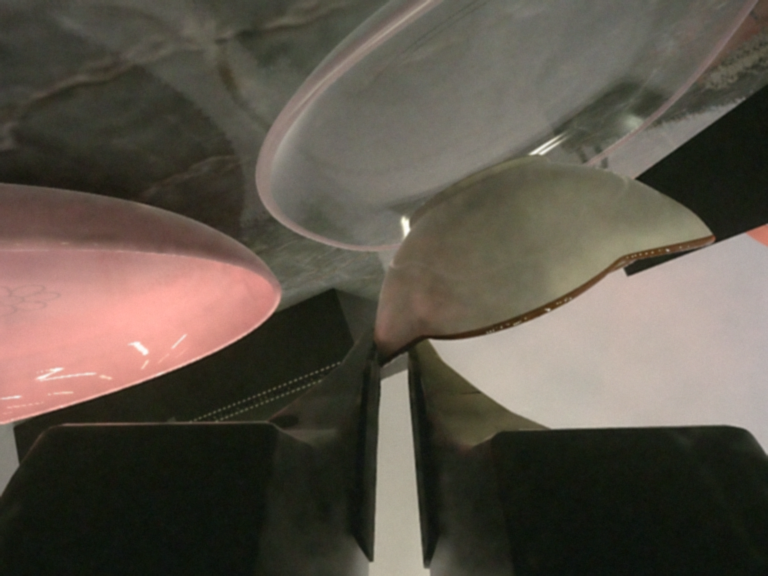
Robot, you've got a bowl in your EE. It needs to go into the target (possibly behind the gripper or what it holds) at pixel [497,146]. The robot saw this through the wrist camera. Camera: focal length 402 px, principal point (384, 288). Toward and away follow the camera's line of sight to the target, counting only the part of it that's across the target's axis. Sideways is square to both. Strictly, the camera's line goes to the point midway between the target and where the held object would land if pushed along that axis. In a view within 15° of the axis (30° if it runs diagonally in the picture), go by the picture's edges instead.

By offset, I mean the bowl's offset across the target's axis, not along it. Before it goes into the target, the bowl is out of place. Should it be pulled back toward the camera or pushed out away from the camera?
Pulled back
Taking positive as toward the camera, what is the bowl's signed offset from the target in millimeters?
-5 mm
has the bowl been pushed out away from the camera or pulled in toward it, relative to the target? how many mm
pushed out away from the camera, 5 mm
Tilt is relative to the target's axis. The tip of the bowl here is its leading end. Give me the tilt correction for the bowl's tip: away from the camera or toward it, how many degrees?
Away from the camera, 4°
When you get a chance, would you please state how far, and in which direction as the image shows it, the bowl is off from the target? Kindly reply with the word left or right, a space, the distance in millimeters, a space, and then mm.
left 13 mm
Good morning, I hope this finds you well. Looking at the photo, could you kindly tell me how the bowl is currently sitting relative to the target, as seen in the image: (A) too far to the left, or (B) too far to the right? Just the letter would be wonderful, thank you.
A
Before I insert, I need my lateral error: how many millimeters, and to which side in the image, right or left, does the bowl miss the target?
13 mm, left
